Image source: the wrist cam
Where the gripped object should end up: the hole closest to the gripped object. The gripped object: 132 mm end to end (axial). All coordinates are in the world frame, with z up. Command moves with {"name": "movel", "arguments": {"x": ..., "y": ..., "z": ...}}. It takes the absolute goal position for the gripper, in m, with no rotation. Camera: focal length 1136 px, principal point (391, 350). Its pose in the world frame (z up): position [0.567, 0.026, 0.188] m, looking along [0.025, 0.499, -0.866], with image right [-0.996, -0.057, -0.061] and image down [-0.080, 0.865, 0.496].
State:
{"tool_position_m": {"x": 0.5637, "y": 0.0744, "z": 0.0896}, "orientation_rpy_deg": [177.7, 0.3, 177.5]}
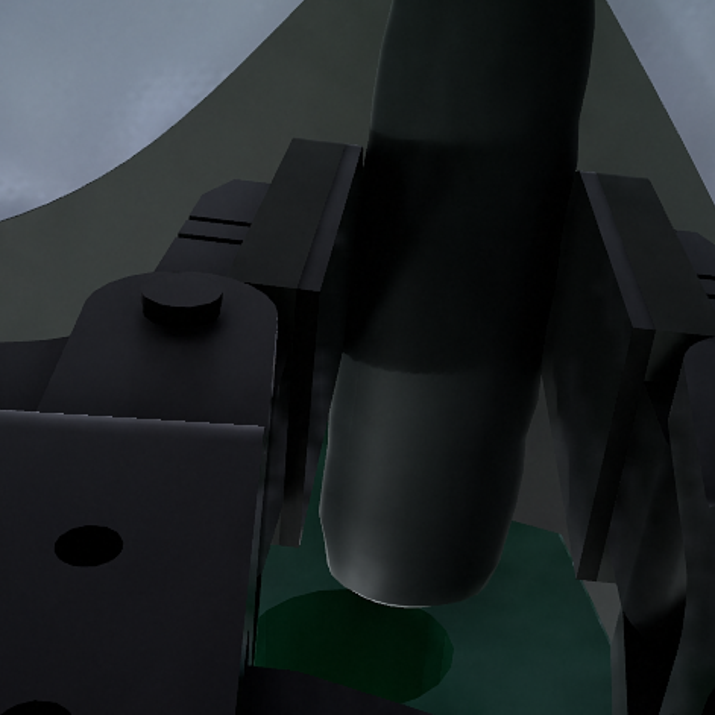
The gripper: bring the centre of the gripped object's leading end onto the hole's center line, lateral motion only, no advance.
{"name": "movel", "arguments": {"x": 0.5695, "y": 0.0743, "z": 0.0888}}
